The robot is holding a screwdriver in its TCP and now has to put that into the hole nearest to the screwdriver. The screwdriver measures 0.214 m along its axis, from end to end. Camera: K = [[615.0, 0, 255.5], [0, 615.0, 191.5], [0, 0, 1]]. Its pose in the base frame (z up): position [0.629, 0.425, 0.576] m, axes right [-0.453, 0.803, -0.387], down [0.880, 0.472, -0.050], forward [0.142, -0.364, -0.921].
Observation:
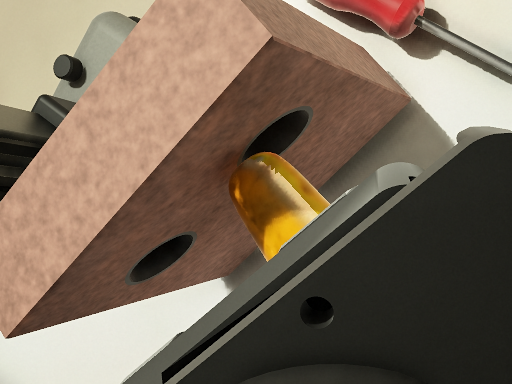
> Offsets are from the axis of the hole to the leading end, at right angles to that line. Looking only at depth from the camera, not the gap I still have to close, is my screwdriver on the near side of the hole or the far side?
It's on the near side.
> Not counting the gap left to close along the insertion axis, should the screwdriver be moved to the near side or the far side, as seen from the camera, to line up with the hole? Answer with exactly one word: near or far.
far
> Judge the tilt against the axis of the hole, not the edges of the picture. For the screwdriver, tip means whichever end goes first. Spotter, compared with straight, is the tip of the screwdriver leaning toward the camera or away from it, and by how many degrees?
Toward the camera, 9°
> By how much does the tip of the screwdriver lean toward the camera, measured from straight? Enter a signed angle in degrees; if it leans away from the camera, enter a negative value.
9°
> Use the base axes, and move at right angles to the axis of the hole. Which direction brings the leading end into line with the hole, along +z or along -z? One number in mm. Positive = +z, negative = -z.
-9.3
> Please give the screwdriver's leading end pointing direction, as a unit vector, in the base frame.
[-0.38, -0.91, 0.15]
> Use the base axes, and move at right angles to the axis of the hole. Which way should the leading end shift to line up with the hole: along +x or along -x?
-x
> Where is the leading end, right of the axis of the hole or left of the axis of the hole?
left
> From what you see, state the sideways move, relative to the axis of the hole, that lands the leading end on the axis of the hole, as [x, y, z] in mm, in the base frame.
[-8.9, 3.3, -9.3]
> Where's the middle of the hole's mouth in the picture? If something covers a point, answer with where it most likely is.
(275, 140)
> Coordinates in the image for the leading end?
(244, 163)
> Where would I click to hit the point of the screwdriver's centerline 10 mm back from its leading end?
(265, 189)
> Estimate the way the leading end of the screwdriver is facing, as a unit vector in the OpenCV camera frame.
[-0.62, -0.77, 0.14]
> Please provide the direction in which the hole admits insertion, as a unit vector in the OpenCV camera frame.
[-0.59, -0.75, 0.29]
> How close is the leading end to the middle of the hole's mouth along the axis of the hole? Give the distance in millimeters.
1.7 mm
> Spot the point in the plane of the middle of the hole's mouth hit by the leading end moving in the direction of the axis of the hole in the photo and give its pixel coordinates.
(241, 158)
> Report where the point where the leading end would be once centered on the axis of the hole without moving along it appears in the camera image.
(278, 144)
